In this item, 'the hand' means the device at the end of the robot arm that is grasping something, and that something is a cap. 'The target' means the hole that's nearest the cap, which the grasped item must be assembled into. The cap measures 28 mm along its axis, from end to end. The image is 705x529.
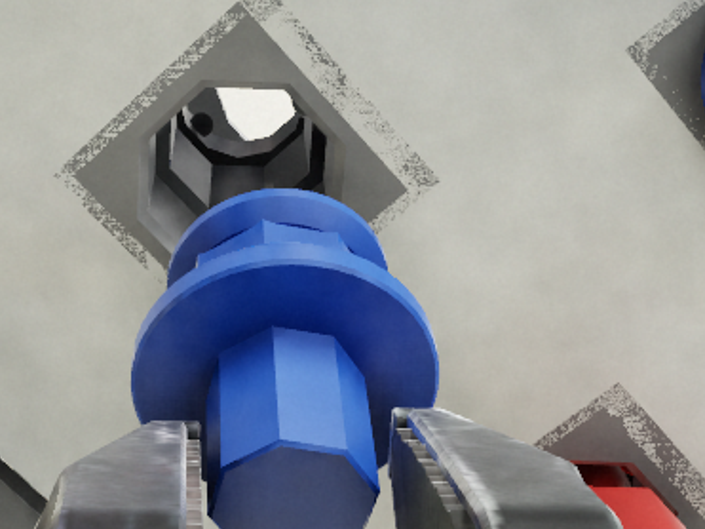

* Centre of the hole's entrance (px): (241, 182)
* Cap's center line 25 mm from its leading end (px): (291, 476)
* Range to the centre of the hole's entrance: 14.7 cm
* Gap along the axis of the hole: 28.9 mm
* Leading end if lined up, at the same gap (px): (240, 292)
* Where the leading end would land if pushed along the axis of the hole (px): (270, 162)
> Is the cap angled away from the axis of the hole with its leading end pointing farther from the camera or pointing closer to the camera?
Closer
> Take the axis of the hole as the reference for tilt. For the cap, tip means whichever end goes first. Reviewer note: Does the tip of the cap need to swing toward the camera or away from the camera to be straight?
The tip needs to swing 13.3° away from the camera.
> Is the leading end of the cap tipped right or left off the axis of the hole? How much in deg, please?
Left, 1.2°
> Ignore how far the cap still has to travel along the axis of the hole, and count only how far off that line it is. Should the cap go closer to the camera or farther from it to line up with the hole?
Farther
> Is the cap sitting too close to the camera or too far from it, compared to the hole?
Too close
